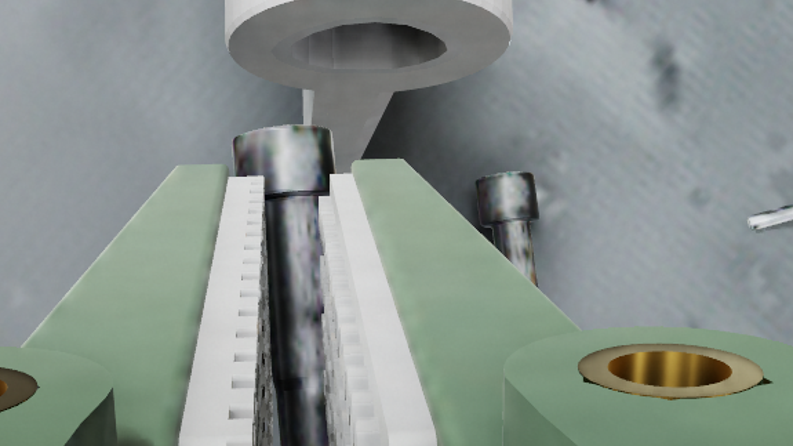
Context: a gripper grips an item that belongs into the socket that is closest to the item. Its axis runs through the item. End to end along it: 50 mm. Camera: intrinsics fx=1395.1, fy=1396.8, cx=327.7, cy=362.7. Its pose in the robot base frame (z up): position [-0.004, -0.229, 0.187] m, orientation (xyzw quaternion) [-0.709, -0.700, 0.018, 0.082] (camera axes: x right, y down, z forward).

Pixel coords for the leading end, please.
[281, 131]

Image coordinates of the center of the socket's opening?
[368, 46]

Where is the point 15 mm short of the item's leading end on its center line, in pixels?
[297, 294]

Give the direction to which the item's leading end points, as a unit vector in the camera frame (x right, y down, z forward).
[-0.10, -0.99, 0.06]

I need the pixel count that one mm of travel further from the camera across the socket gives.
4.0

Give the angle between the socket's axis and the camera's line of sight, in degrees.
69

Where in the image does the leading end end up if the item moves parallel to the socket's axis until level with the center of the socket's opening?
[280, 48]

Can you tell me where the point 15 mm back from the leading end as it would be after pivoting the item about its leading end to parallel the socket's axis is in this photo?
[283, 293]

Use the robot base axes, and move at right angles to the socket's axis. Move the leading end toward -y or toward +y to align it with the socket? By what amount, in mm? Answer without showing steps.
8.1 mm +y

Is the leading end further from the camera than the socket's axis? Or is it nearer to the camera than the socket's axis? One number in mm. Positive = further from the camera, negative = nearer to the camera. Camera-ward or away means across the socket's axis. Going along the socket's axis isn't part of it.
-0.1

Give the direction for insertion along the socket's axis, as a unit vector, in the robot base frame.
[-1.00, 0.00, 0.00]

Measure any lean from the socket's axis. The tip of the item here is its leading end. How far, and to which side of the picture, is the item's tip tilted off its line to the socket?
4° to the left

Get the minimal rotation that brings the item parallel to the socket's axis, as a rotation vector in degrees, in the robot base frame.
[0, -4, -5]

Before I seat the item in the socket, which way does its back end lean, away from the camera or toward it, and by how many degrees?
Away from the camera, by 5 degrees.

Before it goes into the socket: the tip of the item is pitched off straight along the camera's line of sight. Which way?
Toward the lens

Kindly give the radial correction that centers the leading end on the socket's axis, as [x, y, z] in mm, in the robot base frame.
[0.0, 8.1, 0.7]
